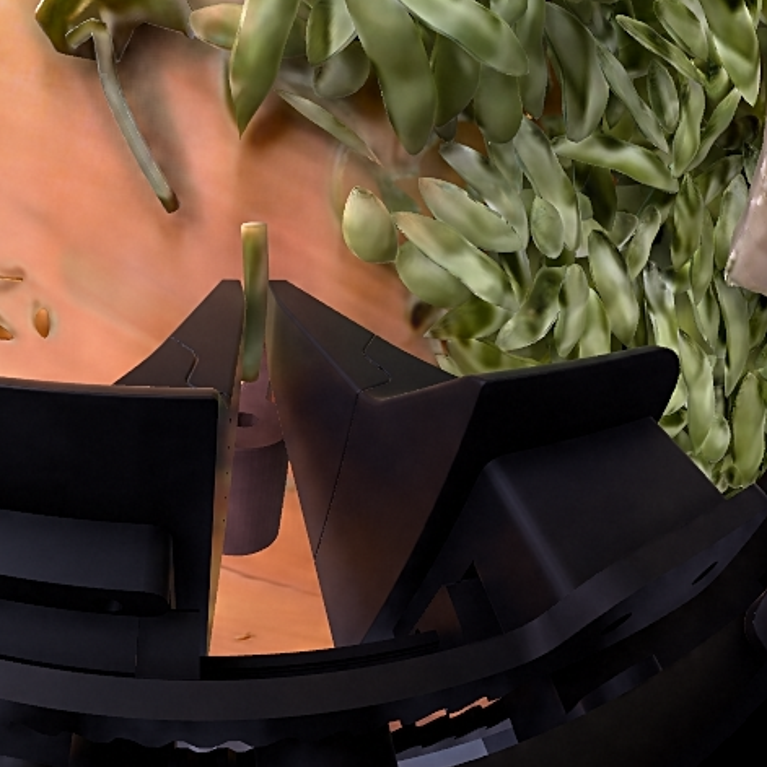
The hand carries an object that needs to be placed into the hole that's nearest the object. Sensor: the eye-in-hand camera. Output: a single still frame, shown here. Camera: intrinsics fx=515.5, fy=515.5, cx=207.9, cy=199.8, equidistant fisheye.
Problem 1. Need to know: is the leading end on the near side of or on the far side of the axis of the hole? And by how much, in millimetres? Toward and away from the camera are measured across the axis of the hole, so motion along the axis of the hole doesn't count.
far side, 5 mm
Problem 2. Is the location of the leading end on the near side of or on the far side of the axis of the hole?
far side
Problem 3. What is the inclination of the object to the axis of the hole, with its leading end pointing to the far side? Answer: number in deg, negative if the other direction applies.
1
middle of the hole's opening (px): (243, 419)
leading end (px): (247, 377)
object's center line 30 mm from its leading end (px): (254, 246)
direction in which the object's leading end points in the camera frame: [-0.02, 0.99, 0.16]
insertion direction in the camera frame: [-0.03, 0.99, 0.15]
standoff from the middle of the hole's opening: 8 mm
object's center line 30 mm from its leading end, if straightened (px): (255, 245)
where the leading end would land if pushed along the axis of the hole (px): (245, 409)
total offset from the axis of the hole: 5 mm
